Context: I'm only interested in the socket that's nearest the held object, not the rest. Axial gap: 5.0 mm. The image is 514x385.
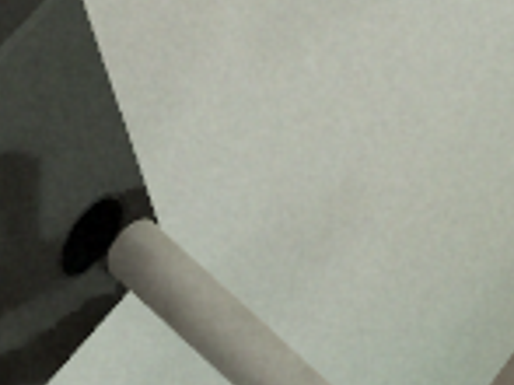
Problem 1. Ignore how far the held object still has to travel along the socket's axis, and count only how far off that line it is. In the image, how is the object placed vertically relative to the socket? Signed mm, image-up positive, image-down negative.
+2 mm

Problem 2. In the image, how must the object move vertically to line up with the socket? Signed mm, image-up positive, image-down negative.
-2 mm

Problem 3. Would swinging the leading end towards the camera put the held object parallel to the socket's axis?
Yes

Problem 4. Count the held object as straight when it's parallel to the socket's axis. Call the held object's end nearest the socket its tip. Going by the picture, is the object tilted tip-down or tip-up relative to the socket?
tip-up

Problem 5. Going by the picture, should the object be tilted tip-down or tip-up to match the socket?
tip-down

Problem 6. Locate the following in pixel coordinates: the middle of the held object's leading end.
(131, 246)

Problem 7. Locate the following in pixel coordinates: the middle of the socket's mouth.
(91, 237)

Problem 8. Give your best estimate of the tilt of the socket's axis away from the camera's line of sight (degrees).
64°

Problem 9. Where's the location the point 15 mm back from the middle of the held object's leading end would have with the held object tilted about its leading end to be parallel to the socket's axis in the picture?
(232, 318)

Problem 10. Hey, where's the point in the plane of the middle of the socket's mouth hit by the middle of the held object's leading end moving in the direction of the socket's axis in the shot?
(99, 224)
